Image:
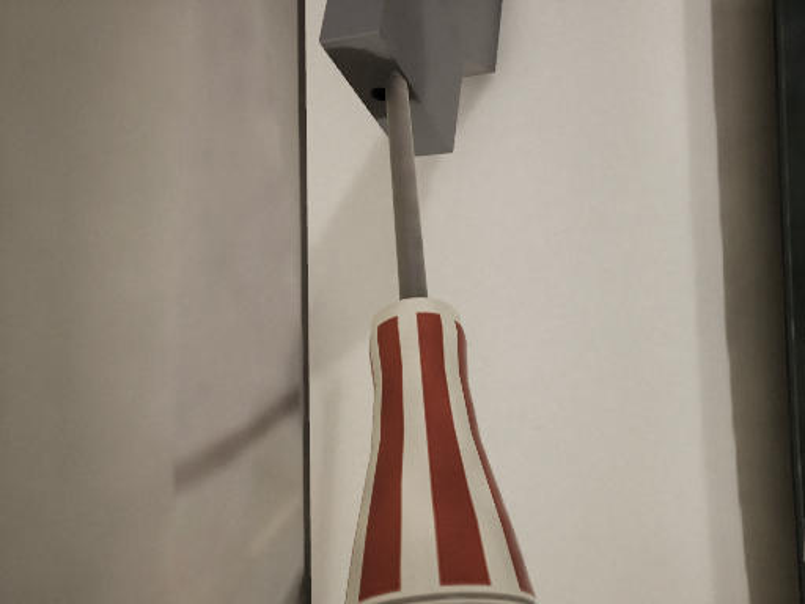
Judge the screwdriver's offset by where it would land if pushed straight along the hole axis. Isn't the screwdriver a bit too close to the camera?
Yes
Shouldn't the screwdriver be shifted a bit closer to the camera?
No
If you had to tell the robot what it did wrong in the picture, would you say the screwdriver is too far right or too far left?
I'd say it's too far right.
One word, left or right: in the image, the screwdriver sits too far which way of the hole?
right
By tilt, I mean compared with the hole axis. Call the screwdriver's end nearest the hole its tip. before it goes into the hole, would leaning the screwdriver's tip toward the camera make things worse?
no
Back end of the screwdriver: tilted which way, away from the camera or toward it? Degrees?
Toward the camera, 18°
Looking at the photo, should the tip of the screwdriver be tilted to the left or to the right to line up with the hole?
To the right.
